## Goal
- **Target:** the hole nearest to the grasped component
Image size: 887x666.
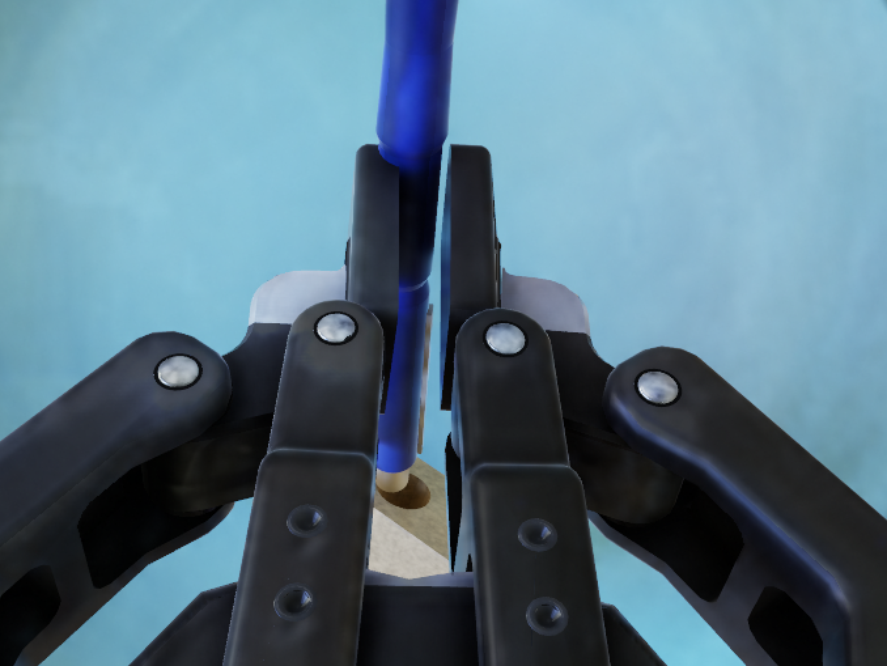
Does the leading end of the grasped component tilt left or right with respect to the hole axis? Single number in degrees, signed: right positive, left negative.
+9.6
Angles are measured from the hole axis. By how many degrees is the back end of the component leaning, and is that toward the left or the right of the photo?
9.6°, toward the left.
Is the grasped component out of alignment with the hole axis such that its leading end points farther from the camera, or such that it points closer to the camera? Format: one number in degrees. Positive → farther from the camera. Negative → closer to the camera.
+17.4
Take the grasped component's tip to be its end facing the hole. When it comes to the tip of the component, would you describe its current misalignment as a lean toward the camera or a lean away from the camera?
Away
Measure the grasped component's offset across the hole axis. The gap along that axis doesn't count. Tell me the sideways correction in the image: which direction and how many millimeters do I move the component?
Right, 2.9 mm
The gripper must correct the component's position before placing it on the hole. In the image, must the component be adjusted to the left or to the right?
To the right
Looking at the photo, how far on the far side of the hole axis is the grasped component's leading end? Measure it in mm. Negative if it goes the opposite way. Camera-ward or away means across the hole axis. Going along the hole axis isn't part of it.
-0.8
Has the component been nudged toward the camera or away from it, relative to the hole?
Toward it
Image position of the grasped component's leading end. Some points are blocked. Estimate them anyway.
(391, 480)
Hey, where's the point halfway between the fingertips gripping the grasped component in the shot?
(407, 187)
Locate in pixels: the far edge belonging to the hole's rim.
(409, 473)
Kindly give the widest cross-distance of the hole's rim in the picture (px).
57 px
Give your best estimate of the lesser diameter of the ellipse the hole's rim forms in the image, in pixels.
35 px
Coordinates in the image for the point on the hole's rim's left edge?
(376, 479)
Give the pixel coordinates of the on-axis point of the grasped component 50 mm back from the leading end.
(402, 307)
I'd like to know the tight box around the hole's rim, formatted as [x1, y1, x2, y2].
[376, 470, 430, 509]
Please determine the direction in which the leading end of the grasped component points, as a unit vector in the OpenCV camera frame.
[-0.06, 0.75, 0.66]
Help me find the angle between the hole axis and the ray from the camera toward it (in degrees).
52.4 deg
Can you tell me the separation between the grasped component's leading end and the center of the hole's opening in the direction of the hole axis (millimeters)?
1.6 mm
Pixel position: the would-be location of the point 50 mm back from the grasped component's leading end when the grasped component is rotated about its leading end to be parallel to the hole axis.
(465, 274)
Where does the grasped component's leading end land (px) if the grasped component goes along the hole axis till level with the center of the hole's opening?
(389, 486)
